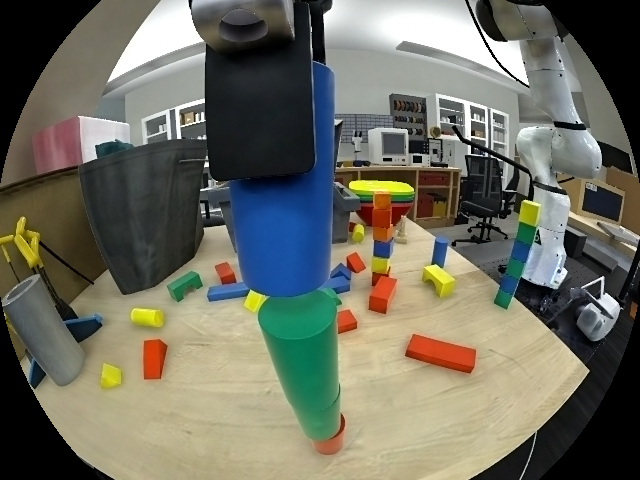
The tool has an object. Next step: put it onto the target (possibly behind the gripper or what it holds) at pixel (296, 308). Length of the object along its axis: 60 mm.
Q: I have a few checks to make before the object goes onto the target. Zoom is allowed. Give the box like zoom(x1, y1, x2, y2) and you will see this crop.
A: zoom(170, 120, 420, 370)
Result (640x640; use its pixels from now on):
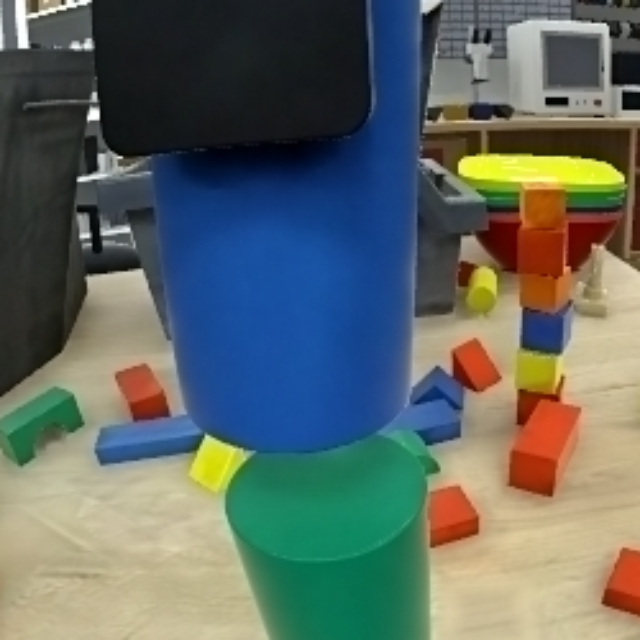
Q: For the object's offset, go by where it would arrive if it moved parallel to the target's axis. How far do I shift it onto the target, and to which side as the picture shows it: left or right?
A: 1.7 mm to the right
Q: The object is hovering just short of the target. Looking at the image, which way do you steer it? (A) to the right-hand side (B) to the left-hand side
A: A
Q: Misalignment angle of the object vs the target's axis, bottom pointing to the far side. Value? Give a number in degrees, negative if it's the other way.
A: 1
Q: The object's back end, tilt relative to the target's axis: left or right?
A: right
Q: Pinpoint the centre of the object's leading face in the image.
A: x=296, y=386
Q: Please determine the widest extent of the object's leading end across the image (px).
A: 229 px
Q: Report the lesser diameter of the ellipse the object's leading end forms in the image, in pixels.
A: 119 px
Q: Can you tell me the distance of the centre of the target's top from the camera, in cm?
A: 8.3 cm
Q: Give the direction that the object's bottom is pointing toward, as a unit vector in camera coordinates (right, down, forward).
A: [-0.01, 0.92, 0.39]
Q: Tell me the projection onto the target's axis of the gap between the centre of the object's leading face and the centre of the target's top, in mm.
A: 16.5 mm
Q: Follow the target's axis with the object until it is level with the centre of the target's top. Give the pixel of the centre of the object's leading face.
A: x=312, y=485
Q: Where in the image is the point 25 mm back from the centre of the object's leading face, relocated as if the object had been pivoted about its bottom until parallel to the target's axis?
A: x=270, y=192
